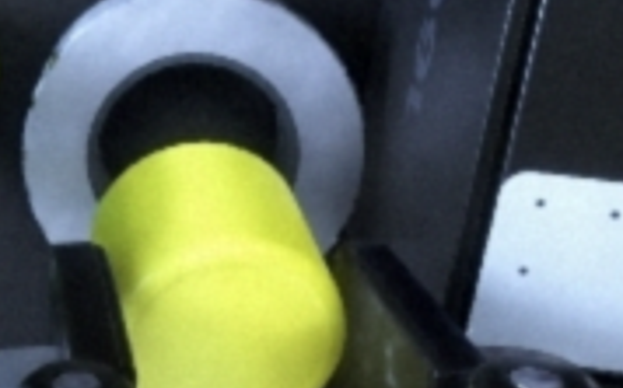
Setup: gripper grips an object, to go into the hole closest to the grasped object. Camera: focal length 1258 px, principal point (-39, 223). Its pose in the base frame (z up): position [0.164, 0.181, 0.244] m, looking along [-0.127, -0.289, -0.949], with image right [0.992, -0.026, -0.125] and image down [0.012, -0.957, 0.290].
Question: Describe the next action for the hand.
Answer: Tilt the object's back end 6.6 degrees to the left and 11.7 degrees toward the top of the picture, pivoting on its leading end. Move the object 1.3 mm to the right and 2.7 mm toward the top of the picture. Then slide it straight in.

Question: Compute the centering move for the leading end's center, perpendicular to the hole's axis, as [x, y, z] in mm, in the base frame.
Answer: [1.4, 2.7, 0.0]

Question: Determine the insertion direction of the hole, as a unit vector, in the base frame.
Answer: [0.00, 0.00, -1.00]

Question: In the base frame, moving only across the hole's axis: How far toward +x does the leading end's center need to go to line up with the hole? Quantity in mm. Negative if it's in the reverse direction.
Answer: +1.4

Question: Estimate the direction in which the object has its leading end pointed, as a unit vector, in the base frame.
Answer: [-0.11, 0.21, -0.97]
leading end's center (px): (194, 235)
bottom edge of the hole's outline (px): (186, 247)
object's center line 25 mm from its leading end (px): (223, 328)
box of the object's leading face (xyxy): [90, 142, 298, 322]
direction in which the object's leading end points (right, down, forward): [0.01, -0.48, 0.88]
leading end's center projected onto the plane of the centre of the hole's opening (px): (183, 171)
